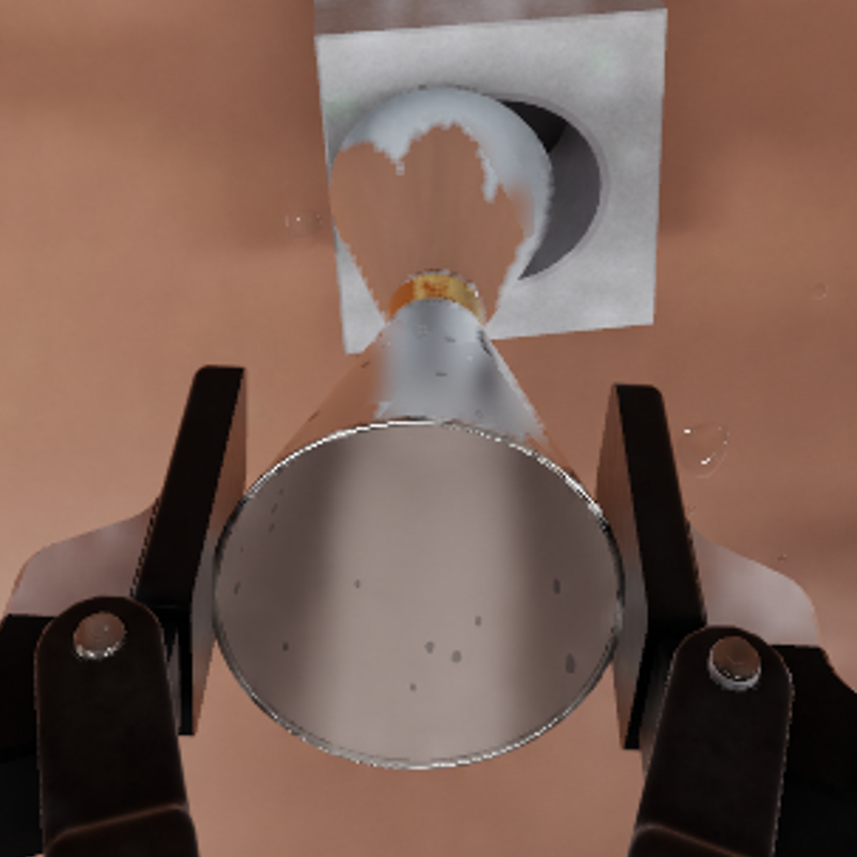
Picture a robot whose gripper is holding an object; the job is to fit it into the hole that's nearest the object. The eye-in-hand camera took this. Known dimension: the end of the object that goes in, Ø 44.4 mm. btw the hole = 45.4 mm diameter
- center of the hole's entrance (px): (491, 196)
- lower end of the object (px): (442, 194)
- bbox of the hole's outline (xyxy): [380, 100, 601, 284]
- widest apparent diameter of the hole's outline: 222 px
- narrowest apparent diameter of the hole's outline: 182 px
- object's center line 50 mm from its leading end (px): (435, 318)
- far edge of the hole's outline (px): (506, 283)
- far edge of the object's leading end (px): (459, 295)
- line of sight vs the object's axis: 23°
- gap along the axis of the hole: 6.2 mm
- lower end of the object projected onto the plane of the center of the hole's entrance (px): (439, 177)
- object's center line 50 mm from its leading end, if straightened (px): (469, 368)

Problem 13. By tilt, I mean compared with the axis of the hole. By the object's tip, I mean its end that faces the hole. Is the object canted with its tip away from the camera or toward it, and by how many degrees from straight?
Tip away from the camera, 12°

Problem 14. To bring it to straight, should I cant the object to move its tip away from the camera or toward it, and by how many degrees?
Tip toward the camera, 12°

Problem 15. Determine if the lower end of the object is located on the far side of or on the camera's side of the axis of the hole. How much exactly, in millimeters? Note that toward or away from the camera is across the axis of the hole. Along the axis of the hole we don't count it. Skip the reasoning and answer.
camera's side, 7.0 mm

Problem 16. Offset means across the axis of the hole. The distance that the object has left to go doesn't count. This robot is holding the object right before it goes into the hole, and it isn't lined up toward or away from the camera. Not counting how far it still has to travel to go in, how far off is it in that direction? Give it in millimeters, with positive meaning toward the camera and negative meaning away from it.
+7.0 mm

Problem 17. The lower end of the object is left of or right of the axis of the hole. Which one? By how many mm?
left, 9.6 mm

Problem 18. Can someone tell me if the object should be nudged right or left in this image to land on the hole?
It should be nudged right.

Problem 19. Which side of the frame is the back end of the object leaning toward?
Left

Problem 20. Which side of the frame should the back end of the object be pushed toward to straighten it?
Right
